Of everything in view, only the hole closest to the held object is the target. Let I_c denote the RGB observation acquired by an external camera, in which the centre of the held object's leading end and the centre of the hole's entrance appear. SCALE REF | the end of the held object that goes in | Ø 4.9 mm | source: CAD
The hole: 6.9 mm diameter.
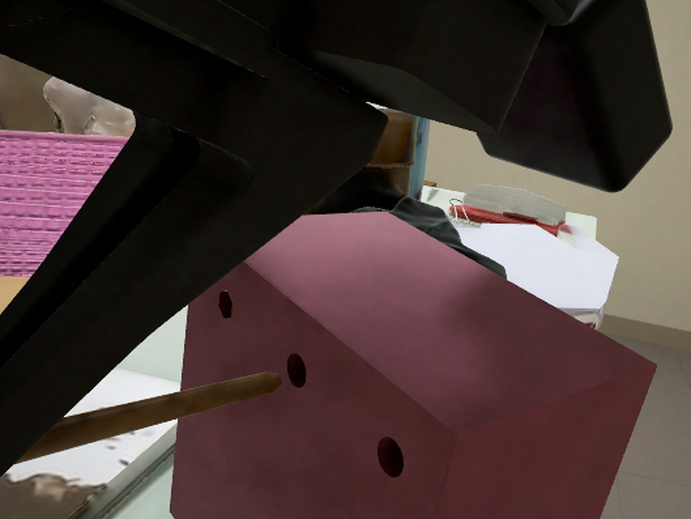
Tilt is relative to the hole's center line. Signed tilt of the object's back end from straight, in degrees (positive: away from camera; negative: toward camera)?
+2°
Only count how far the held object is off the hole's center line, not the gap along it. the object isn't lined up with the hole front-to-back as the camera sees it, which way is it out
forward, toward the camera
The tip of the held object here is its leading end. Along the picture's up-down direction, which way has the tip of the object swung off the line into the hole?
Upward
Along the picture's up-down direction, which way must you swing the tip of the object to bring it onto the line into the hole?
Downward
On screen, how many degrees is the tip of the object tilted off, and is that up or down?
2°, up
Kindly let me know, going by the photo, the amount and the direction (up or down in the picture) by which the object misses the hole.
Down, 1 mm
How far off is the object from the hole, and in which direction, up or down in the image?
1 mm down
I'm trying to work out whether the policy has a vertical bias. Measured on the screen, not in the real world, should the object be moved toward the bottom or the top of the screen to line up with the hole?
Top
